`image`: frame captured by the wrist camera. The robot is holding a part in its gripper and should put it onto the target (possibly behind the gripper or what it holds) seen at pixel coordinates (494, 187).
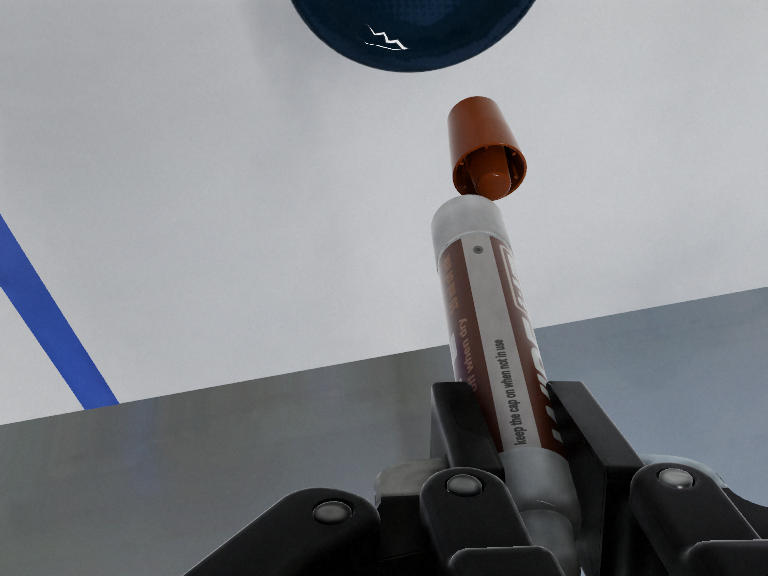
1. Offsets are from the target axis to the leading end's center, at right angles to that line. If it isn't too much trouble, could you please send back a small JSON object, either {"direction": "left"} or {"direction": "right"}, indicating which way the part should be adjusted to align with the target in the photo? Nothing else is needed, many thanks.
{"direction": "right"}
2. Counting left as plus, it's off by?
8.6 mm
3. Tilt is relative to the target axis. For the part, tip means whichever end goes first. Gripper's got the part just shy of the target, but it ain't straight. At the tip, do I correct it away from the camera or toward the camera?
Toward
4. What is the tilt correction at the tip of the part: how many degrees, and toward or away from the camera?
10° toward the camera
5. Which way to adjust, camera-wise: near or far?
Near.
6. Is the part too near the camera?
No
